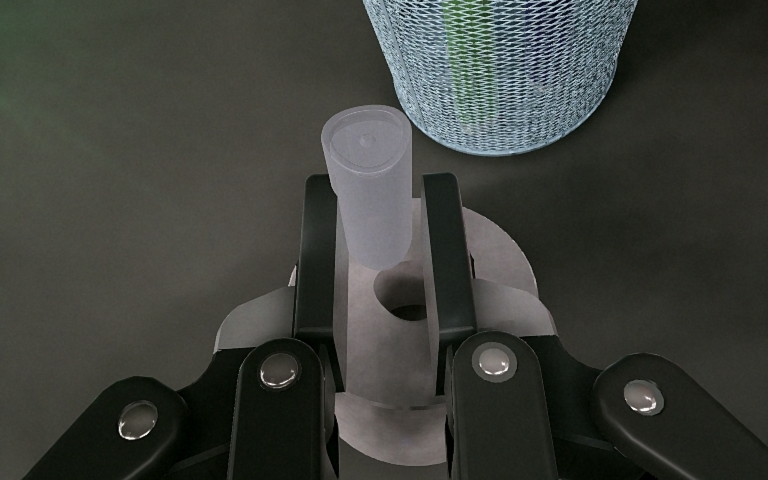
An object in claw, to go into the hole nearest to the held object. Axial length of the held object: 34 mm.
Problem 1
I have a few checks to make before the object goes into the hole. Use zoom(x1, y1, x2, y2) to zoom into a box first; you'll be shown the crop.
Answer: zoom(280, 60, 590, 370)
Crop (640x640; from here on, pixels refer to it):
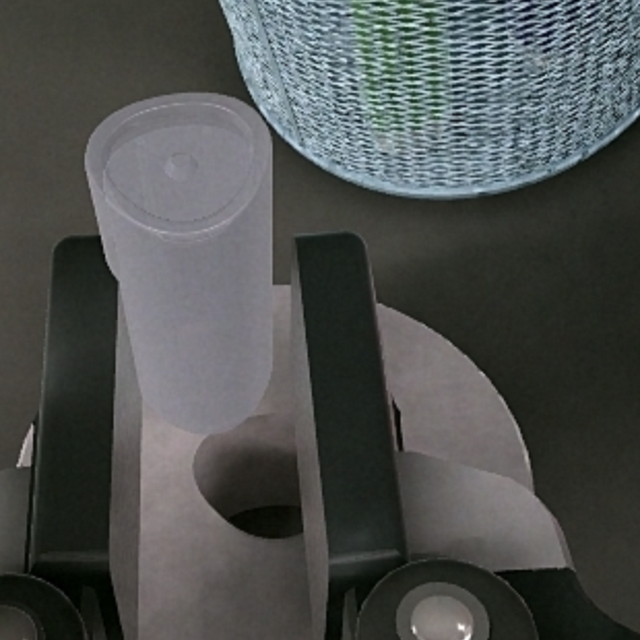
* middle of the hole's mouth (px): (269, 470)
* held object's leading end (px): (203, 370)
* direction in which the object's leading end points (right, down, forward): [0.05, 0.51, 0.86]
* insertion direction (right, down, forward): [0.06, 0.63, 0.78]
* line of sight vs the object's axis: 31°
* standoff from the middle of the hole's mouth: 16.2 mm
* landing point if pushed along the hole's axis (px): (212, 456)
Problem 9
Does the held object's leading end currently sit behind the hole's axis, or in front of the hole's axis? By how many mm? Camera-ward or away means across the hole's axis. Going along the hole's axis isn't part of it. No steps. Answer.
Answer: 2.6 mm behind
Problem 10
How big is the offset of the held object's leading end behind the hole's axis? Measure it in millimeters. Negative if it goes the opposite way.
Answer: +2.6
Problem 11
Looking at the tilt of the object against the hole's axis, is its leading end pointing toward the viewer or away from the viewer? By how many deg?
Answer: 9° away
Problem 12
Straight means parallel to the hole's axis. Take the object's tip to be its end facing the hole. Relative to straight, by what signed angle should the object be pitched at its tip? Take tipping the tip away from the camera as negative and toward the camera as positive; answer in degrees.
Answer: +9°
